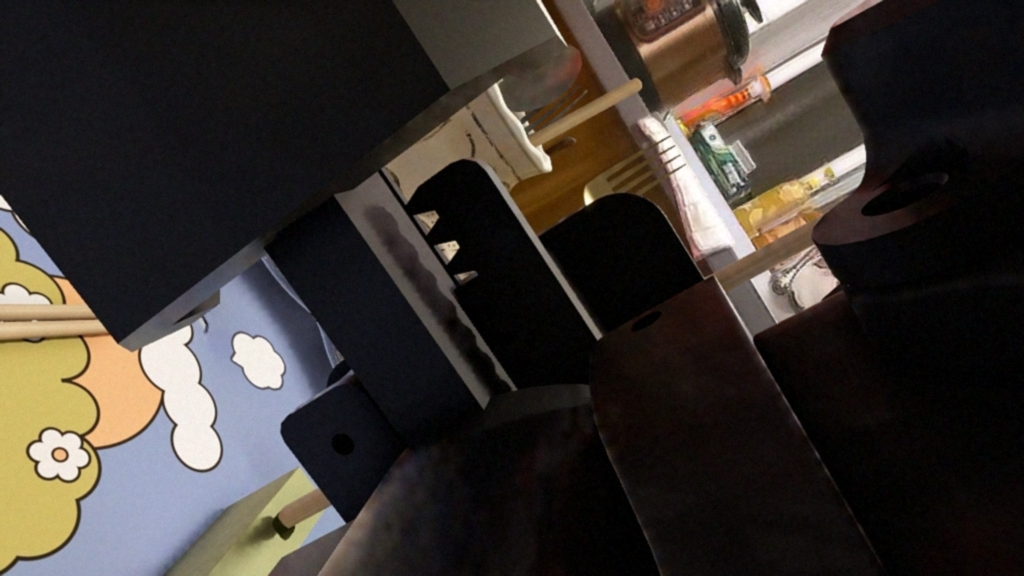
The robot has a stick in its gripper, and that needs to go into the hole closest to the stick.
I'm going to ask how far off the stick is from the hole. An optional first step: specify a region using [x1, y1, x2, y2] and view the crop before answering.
[220, 460, 320, 560]
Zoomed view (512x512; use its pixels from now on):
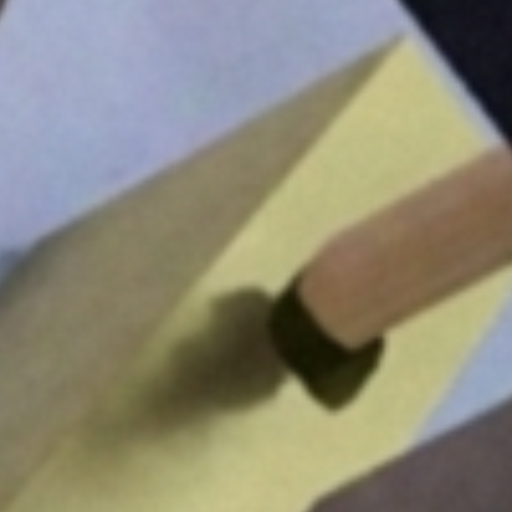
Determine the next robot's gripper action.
Tilt the stick's back end 5 degrees away from the camera, pivoting on its leading end. Move the stick 2 mm down in the image and 4 mm away from the camera. Then slide it straight in.
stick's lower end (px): (339, 293)
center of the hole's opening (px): (327, 333)
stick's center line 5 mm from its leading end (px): (394, 263)
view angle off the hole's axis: 49 degrees
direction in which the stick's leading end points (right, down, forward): [-0.81, 0.49, 0.31]
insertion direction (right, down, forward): [-0.84, 0.50, 0.22]
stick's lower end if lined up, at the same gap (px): (395, 296)
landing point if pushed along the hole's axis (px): (270, 331)
